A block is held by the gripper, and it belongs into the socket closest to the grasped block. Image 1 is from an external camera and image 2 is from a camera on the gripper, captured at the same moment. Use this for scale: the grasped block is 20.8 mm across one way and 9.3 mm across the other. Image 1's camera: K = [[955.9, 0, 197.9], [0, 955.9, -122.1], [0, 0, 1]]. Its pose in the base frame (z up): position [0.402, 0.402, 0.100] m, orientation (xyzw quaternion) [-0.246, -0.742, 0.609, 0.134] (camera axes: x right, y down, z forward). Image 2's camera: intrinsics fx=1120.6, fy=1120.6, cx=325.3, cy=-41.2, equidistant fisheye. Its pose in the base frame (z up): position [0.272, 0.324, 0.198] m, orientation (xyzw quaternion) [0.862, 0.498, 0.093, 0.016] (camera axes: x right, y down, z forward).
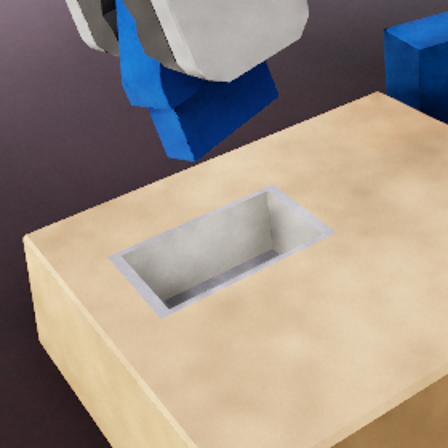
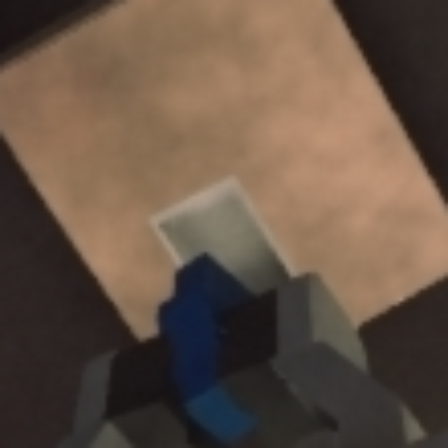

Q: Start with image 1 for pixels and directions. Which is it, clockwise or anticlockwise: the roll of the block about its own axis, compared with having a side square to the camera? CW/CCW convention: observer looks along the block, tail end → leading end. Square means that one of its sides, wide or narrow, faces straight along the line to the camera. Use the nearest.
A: anticlockwise
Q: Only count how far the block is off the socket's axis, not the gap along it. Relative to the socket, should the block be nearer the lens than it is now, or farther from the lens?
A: Nearer
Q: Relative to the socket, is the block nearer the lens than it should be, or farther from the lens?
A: Farther
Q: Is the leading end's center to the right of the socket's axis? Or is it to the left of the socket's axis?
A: right
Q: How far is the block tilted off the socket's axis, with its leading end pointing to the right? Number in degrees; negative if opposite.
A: +15
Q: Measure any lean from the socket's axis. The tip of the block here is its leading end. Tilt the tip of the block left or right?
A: Left
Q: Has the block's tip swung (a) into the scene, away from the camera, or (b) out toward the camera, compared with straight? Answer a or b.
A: b
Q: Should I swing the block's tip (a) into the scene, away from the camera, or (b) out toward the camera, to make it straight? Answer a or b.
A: a
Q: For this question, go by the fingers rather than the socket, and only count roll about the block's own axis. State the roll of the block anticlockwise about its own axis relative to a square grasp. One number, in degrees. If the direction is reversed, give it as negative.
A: +12
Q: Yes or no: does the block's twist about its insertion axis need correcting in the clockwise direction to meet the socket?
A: Yes
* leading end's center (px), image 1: [225, 125]
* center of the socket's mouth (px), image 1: [222, 244]
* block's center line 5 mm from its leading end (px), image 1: [212, 94]
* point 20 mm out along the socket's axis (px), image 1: [209, 117]
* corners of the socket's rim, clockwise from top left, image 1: [119, 256], [267, 190], [326, 233], [169, 309]
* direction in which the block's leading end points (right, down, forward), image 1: [0.36, 0.92, 0.13]
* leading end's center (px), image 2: [229, 295]
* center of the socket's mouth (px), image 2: [234, 265]
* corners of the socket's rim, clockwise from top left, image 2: [158, 224], [232, 183], [307, 302], [235, 342]
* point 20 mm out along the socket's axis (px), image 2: [242, 313]
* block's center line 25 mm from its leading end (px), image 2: [225, 407]
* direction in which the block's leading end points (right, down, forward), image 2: [-0.05, -0.38, 0.93]
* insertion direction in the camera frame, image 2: [-0.14, -0.12, 0.98]
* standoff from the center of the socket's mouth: 17.4 mm
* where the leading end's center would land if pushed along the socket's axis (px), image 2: [222, 254]
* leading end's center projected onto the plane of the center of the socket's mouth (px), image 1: [236, 235]
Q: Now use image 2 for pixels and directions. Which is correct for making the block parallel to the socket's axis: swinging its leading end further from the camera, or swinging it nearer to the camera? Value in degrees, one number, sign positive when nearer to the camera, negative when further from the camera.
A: -14
